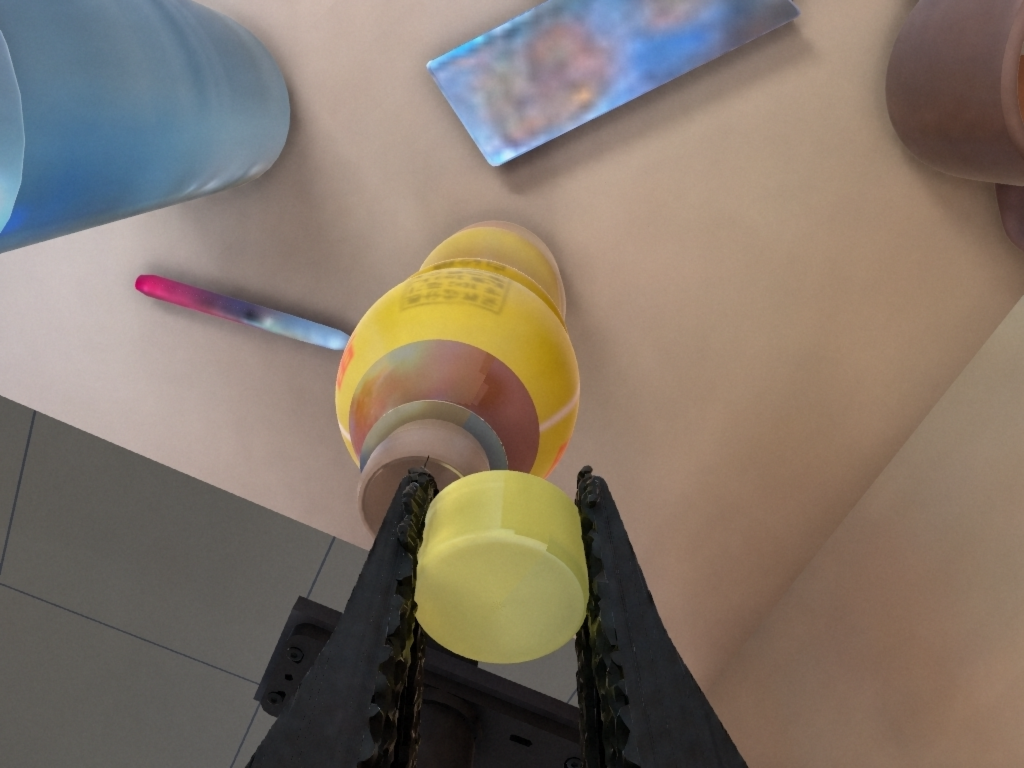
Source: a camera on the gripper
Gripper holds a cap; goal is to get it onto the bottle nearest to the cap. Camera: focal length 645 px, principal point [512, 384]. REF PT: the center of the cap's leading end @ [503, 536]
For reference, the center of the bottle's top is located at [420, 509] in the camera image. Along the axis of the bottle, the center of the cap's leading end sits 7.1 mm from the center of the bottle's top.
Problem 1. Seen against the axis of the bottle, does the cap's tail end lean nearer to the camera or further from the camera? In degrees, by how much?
6° further

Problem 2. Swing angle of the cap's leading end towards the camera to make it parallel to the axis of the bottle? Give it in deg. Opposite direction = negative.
-6

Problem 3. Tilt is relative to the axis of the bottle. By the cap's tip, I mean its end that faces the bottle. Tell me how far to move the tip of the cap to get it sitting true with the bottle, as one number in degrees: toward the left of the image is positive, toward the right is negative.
-2°
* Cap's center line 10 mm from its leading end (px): [500, 575]
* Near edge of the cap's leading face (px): [521, 470]
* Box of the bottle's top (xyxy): [357, 452, 483, 561]
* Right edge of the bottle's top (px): [482, 522]
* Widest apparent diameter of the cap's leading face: 164 px
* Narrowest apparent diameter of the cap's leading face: 127 px
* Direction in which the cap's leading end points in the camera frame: [0.04, -0.46, 0.89]
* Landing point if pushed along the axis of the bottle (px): [506, 515]
